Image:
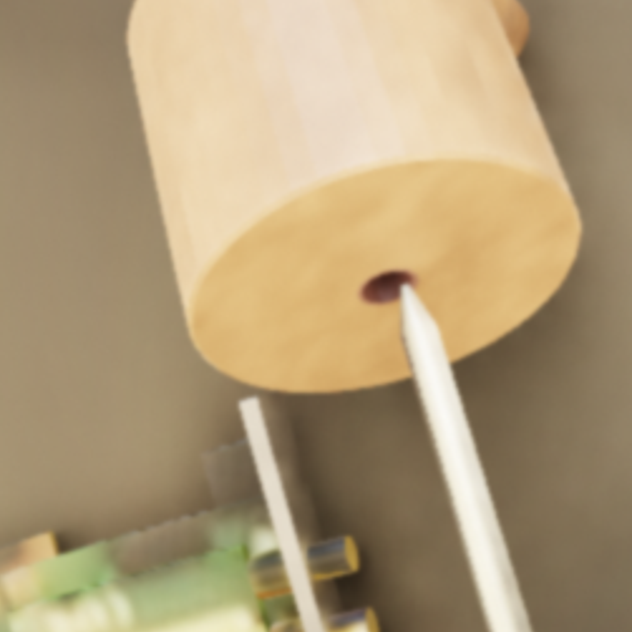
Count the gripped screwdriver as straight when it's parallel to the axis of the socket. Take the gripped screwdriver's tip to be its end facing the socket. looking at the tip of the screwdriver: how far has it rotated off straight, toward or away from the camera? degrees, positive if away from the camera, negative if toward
-4°

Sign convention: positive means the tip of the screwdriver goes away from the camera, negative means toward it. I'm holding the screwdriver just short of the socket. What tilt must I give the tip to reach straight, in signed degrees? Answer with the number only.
4

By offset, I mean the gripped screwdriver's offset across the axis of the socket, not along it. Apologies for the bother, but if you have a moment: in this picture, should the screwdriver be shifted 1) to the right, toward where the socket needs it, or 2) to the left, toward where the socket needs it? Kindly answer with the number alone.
2
